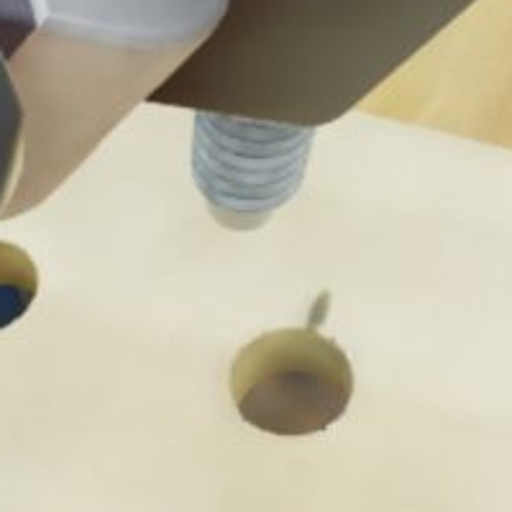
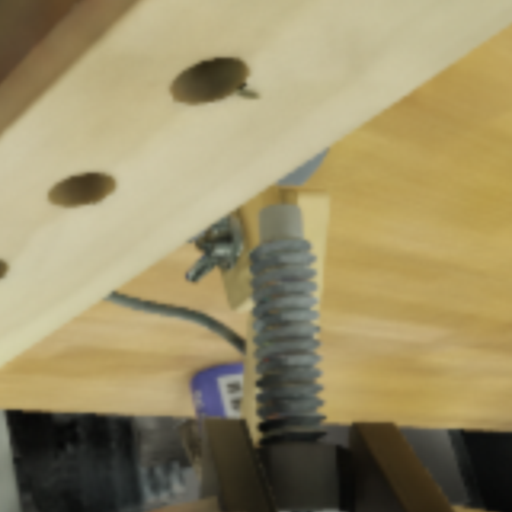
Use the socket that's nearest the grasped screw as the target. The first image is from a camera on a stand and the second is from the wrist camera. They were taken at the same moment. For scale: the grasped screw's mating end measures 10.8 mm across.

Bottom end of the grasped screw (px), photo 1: [240, 202]
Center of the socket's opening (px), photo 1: [291, 379]
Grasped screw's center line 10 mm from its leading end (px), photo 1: [250, 149]
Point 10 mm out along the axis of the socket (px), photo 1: [290, 332]
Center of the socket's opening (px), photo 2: [210, 82]
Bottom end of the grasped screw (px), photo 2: [279, 210]
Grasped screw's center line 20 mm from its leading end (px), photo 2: [286, 324]
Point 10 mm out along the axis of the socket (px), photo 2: [223, 130]
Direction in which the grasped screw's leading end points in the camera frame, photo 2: [-0.01, -0.97, 0.22]
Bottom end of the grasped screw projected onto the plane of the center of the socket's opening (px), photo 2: [239, 67]
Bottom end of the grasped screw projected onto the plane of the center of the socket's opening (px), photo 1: [252, 352]
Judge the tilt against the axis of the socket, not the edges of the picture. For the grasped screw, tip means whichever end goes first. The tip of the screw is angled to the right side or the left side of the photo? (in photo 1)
It is angled to the left side.
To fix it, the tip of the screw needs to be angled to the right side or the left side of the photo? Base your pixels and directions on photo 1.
It needs to be angled to the right side.
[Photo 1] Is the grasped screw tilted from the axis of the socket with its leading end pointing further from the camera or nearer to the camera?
Further
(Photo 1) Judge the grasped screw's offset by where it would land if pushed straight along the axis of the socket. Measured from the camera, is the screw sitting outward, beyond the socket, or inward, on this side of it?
Outward
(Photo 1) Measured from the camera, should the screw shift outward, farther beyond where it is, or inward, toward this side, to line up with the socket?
Inward
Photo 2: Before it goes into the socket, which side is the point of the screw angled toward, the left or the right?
It's angled toward the right.
